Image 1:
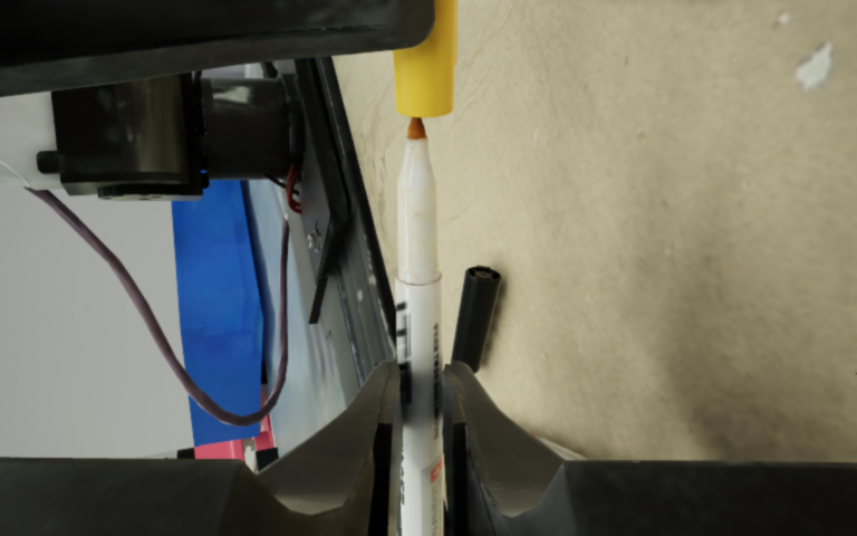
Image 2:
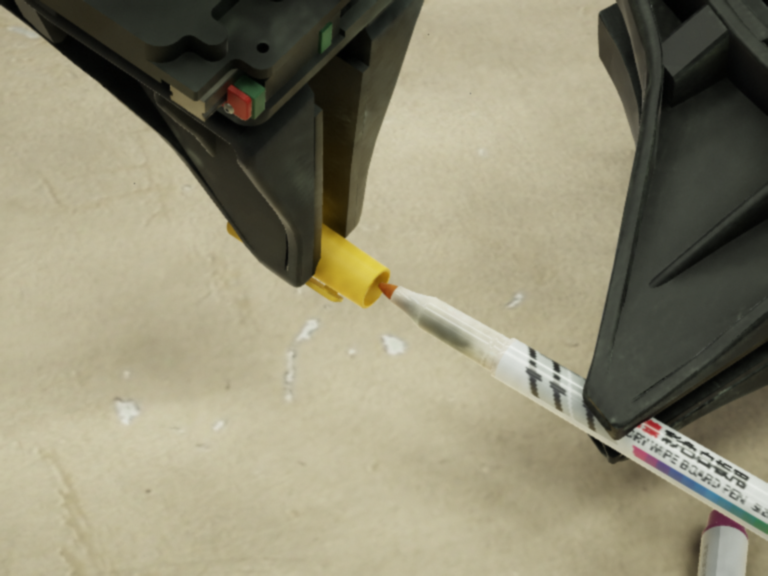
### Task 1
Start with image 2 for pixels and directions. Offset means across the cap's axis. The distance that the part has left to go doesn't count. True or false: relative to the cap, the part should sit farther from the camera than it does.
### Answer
True
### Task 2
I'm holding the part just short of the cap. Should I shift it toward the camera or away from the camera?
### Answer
I should shift it away from the camera.
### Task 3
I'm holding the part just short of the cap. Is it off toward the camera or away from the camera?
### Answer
It's off toward the camera.
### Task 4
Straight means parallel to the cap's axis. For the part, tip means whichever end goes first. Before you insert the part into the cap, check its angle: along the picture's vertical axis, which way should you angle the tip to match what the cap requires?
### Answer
Up
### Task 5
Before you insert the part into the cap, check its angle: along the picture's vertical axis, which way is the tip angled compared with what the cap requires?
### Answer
Down
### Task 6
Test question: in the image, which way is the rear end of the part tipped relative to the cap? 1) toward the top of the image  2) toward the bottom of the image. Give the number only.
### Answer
1
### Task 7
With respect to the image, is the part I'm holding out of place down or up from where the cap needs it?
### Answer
up
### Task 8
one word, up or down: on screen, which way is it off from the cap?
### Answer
up
